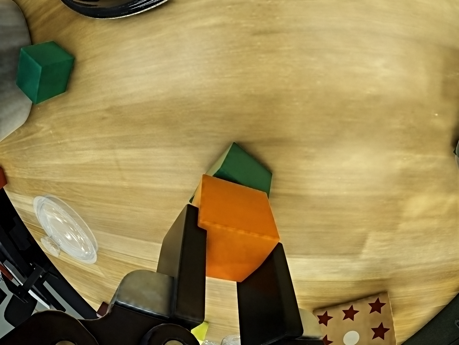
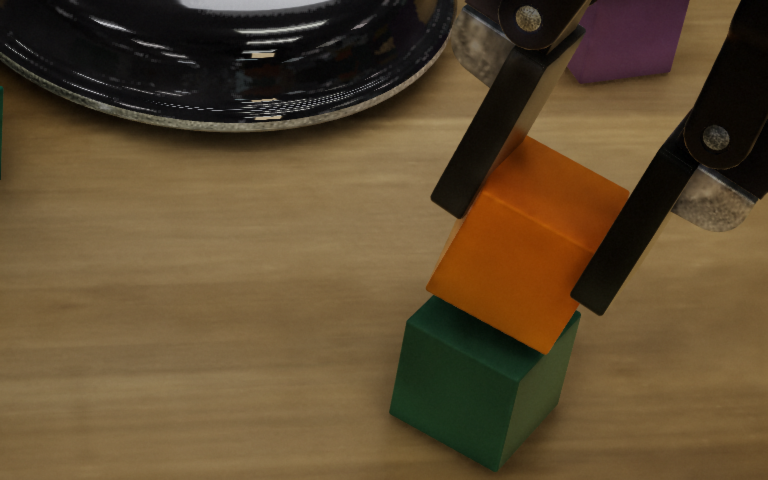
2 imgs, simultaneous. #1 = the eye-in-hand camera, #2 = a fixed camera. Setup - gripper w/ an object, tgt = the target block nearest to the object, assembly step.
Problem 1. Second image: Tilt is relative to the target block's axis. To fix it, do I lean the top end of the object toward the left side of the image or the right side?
Left side

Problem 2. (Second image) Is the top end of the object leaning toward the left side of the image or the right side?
Right side

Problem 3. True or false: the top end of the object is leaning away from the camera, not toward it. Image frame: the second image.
True

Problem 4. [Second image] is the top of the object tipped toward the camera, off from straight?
no

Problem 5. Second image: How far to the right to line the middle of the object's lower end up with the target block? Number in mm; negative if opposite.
+0.4

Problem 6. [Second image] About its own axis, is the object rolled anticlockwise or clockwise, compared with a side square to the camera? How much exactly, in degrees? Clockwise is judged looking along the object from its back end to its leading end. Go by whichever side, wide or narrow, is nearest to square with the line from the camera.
5 deg anticlockwise

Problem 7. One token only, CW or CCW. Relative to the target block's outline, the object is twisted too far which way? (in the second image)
CCW

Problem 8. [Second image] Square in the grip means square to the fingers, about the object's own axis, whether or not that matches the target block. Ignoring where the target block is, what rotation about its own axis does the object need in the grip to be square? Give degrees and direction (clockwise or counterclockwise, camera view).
11° clockwise

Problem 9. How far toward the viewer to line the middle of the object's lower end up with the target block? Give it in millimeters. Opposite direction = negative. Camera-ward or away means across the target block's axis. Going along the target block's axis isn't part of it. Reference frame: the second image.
+2.2
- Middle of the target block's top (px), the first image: [226, 204]
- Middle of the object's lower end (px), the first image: [223, 208]
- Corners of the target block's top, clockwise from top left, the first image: [220, 167], [268, 206], [231, 233], [187, 202]
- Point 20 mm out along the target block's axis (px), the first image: [213, 238]
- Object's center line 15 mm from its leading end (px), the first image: [225, 234]
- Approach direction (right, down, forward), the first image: [0.23, -0.52, 0.82]
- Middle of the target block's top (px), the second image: [495, 316]
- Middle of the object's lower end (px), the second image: [499, 288]
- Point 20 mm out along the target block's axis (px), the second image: [512, 237]
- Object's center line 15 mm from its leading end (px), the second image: [533, 231]
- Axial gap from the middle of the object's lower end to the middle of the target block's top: 5.3 mm
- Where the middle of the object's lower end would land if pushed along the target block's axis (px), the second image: [494, 308]
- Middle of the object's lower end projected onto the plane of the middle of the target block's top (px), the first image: [226, 200]
